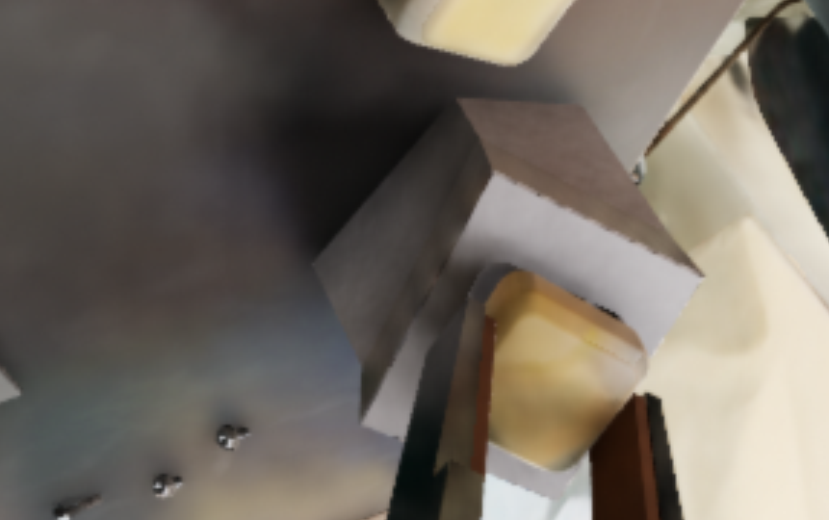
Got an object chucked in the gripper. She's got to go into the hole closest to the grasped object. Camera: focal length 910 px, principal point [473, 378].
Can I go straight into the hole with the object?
No. Swing the object's back end 2° right, pivoting on its leading end. Twist it 4° counterclockwise, as seen from its back end. Move the object 2.4 mm left. Then push it straight in.
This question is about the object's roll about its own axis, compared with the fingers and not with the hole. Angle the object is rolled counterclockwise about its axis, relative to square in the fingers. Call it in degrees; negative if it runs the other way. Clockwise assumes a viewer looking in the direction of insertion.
0
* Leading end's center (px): [537, 363]
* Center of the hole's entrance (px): [524, 360]
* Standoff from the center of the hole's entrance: 3.4 mm
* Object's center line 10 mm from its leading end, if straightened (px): [544, 385]
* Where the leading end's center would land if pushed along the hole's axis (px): [534, 356]
